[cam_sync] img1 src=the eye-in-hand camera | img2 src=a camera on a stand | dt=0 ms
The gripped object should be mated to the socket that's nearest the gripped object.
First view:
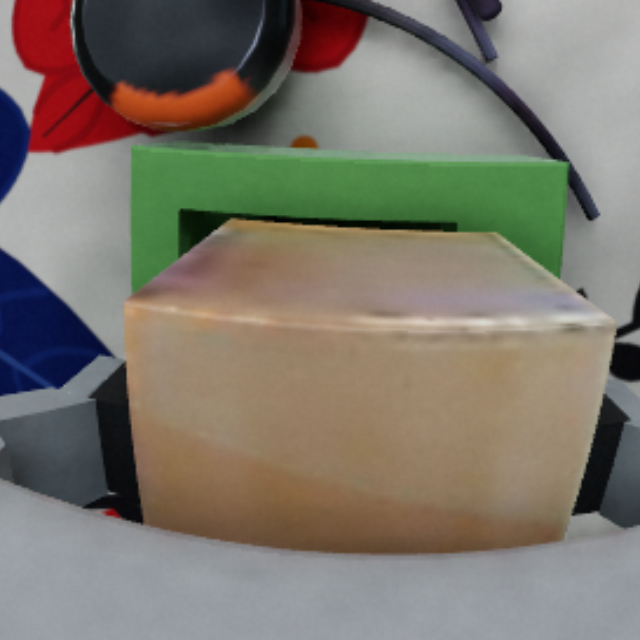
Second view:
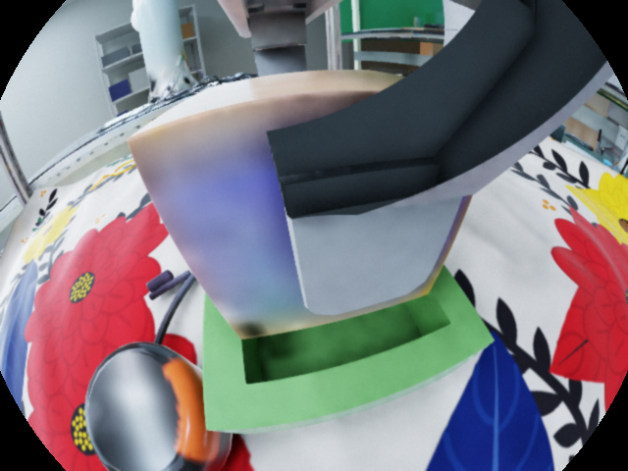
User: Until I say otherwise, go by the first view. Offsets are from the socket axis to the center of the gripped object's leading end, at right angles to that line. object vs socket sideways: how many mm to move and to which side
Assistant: 10.0 mm, left
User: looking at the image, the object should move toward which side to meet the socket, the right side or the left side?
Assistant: the left side
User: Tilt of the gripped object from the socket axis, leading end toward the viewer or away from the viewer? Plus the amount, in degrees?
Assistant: 0°
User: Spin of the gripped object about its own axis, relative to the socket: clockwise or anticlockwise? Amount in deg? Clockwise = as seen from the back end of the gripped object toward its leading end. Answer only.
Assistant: 1° clockwise
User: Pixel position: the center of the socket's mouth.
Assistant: [312, 348]
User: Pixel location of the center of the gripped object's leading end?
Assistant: [356, 352]
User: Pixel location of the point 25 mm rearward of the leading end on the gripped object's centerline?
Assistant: [357, 406]
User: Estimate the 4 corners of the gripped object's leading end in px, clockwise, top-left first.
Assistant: [229, 217], [498, 232], [468, 455], [228, 443]
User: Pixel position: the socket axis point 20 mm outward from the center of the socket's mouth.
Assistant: [306, 388]
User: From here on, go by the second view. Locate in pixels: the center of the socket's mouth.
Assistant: [328, 275]
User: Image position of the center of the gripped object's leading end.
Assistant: [318, 249]
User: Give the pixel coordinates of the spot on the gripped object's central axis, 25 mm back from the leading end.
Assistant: [314, 190]
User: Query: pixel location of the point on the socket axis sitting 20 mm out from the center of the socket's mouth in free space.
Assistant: [326, 231]
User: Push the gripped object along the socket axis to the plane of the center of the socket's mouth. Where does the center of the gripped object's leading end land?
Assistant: [318, 255]
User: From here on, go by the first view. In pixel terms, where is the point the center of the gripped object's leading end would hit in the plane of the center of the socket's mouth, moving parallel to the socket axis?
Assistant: [356, 347]
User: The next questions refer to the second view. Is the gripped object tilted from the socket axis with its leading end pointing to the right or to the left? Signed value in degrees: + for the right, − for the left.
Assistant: 0
